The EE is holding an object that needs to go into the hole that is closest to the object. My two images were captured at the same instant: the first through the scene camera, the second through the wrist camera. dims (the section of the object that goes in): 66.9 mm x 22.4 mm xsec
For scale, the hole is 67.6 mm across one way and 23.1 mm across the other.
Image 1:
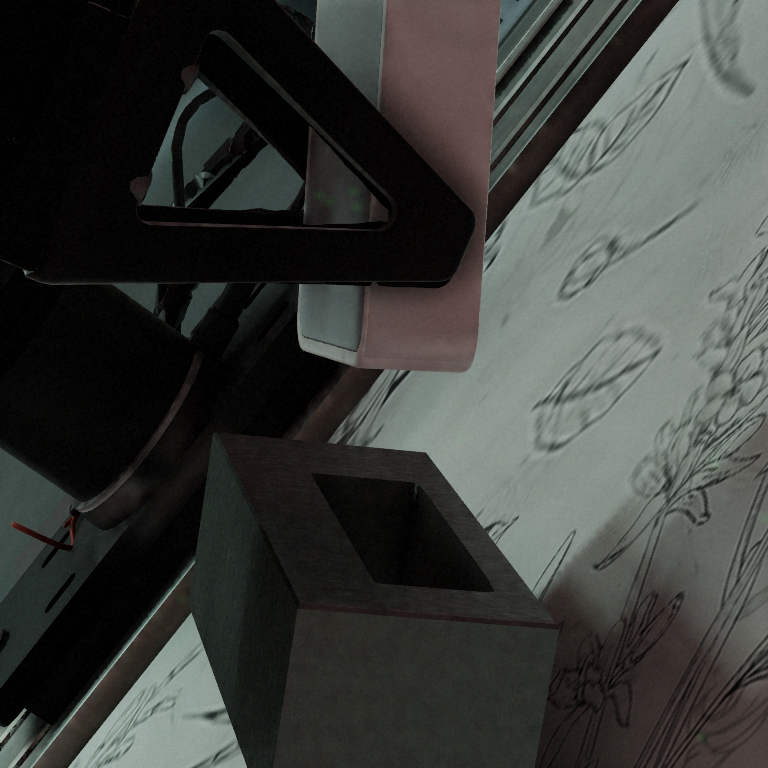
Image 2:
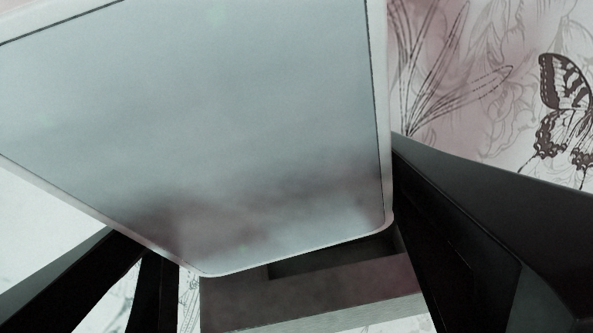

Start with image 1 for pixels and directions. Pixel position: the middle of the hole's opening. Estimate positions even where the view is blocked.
[398, 529]
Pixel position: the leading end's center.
[380, 361]
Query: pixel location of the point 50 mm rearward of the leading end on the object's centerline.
[395, 106]
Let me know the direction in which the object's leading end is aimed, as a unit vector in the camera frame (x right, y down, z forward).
[-0.06, 1.00, 0.06]
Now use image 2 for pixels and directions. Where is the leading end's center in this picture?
[292, 226]
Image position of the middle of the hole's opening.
[336, 239]
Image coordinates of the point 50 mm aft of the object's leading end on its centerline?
[240, 150]
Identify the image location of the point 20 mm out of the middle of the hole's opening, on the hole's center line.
[337, 217]
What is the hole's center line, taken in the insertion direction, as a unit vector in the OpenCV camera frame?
[0.07, 0.59, 0.80]
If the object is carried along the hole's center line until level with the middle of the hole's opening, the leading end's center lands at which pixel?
[297, 257]
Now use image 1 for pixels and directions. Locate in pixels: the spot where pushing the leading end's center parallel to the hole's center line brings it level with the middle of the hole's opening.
[358, 499]
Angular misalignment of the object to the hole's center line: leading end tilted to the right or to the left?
Right
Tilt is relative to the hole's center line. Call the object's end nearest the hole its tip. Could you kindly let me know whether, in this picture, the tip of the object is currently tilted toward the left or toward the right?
The tip is tilted toward the right.
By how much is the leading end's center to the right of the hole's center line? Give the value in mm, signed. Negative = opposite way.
-8.7
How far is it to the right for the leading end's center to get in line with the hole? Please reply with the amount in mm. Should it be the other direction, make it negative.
8.7
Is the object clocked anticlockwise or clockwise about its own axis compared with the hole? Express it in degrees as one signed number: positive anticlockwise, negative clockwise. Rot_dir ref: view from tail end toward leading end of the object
0
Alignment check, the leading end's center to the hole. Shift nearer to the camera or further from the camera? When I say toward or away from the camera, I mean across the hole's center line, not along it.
Nearer
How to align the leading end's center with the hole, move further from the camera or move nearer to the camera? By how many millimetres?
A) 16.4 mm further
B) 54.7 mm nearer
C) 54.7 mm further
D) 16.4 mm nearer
D
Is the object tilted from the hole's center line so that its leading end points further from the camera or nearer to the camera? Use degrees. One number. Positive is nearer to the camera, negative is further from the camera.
10
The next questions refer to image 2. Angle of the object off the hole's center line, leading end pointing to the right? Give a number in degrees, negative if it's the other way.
10
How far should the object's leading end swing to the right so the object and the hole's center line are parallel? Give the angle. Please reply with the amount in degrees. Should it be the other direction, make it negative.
-10
